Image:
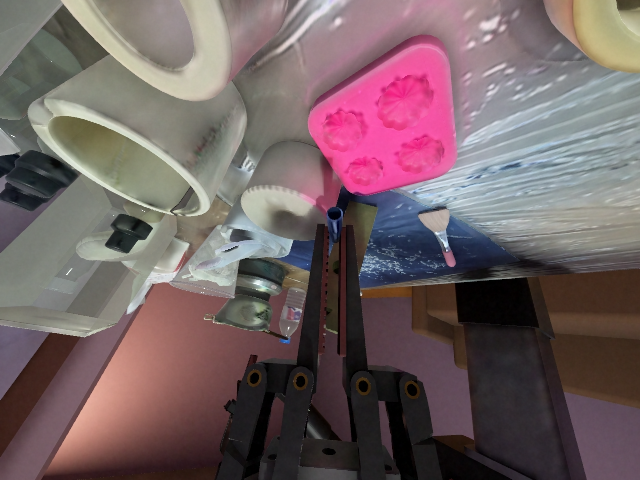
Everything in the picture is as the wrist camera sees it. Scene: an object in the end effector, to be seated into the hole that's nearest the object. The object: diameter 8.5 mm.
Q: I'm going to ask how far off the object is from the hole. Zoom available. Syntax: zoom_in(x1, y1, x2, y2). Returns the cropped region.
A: zoom_in(280, 200, 380, 300)
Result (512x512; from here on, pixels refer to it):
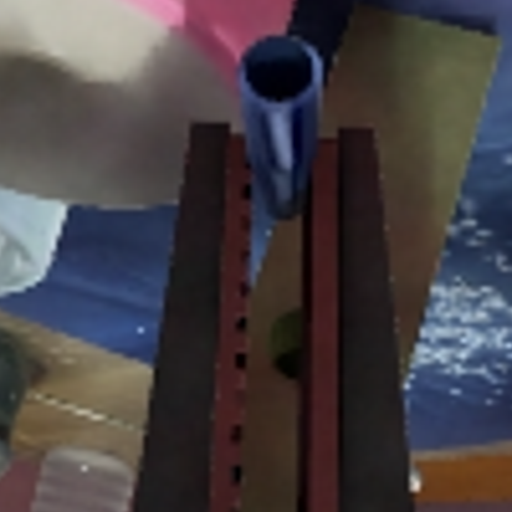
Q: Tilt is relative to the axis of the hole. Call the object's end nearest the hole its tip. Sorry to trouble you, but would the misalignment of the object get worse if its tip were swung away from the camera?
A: Yes
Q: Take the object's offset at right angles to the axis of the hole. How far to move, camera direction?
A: 5.8 mm toward the camera.
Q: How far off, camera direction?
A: 5.8 mm too far from the camera.
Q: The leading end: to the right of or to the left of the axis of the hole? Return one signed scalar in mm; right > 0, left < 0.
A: -4.4
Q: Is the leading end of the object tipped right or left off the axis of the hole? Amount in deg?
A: right, 0.9 deg
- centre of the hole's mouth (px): (305, 344)
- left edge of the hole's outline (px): (265, 341)
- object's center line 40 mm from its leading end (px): (279, 70)
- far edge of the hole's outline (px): (306, 307)
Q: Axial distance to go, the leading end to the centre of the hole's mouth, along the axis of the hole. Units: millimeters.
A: Hard to tell from this far: roughly 27 to 46 mm. A closer look would settle it.
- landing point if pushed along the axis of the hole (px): (281, 311)
